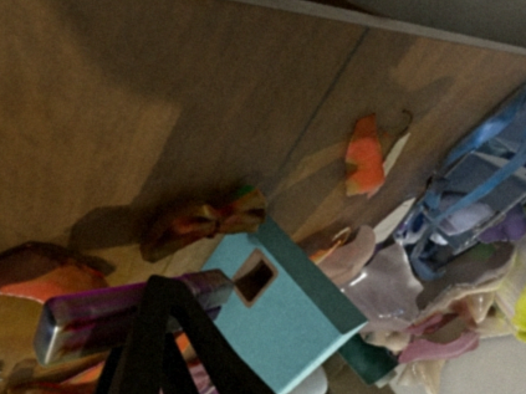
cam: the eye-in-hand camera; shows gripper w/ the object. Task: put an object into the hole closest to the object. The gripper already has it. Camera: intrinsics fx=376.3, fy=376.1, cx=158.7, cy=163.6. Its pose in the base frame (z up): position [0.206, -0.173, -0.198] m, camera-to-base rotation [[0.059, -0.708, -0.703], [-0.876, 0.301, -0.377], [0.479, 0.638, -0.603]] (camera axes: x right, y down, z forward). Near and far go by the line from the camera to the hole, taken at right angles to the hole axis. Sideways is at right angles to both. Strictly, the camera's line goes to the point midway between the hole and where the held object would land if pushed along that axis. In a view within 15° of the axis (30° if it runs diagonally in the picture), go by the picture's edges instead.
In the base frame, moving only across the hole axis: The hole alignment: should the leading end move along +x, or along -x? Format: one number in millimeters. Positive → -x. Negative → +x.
1.1

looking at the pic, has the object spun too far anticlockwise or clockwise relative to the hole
anticlockwise

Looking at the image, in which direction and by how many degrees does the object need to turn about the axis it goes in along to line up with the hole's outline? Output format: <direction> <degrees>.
clockwise 11

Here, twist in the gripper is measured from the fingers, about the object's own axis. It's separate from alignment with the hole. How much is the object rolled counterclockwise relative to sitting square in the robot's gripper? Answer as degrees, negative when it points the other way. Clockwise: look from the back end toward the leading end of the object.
13

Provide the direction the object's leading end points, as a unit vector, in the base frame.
[-0.43, -0.90, 0.04]

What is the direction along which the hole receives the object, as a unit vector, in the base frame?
[-0.43, -0.90, 0.00]

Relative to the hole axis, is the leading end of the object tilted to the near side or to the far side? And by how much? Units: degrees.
1 degree to the near side

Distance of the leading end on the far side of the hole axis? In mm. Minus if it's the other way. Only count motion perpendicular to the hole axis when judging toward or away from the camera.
-2.7

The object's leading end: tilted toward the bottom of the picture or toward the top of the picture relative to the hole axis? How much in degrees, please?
2 degrees down

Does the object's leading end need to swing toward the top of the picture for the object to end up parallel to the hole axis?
yes

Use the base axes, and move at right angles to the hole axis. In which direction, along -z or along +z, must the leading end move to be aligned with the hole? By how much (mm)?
3.7 mm -z
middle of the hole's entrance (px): [252, 278]
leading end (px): [219, 293]
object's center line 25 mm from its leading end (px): [178, 302]
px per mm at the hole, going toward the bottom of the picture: 2.1
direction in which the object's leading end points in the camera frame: [0.78, 0.06, 0.62]
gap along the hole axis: 29.7 mm
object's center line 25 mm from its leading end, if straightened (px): [179, 305]
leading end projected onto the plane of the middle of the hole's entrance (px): [258, 282]
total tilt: 2 degrees
